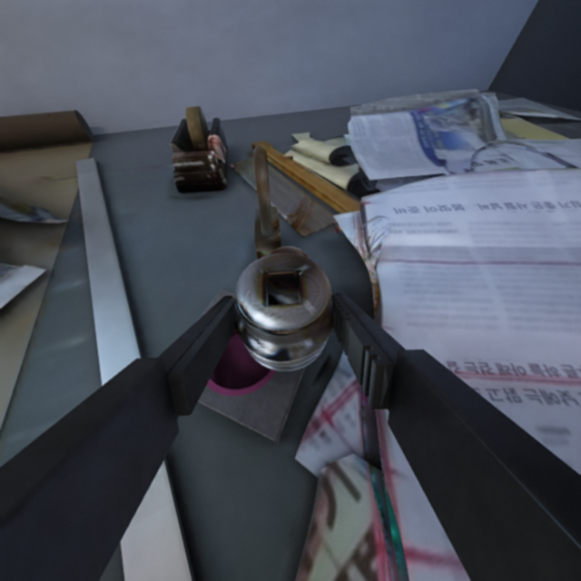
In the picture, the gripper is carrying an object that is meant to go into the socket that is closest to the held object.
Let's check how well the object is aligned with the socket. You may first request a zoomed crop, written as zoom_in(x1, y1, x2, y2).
zoom_in(140, 200, 410, 470)
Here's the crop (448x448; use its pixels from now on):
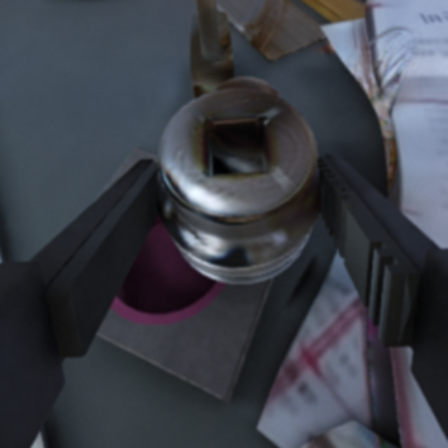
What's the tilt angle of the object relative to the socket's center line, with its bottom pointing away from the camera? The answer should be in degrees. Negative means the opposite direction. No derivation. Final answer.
4
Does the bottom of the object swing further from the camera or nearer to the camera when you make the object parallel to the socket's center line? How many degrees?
Nearer, 4°
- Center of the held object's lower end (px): (241, 212)
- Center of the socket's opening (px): (166, 247)
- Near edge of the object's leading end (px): (263, 281)
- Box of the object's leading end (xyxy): [171, 153, 310, 284]
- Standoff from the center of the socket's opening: 25.4 mm
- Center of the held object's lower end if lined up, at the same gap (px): (151, 217)
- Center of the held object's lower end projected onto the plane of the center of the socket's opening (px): (241, 243)
